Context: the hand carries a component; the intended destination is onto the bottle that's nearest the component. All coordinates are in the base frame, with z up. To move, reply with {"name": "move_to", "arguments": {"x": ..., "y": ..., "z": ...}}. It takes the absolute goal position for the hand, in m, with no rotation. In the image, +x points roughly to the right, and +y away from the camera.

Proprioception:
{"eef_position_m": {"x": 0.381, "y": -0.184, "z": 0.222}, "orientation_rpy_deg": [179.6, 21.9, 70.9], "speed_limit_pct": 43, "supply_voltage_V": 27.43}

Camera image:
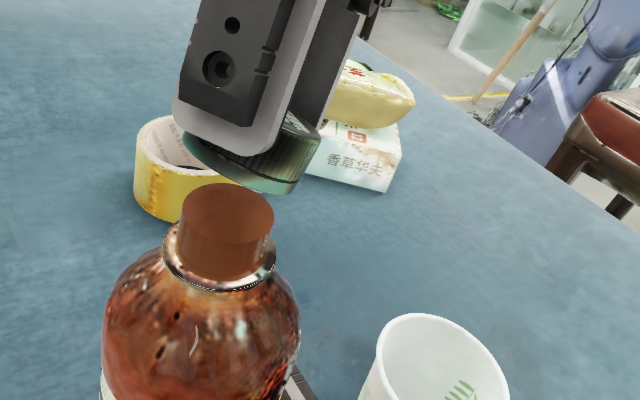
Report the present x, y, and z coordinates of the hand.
{"x": 0.381, "y": -0.184, "z": 0.222}
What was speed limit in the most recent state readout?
43%
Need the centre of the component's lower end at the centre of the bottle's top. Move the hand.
{"name": "move_to", "arguments": {"x": 0.381, "y": -0.184, "z": 0.206}}
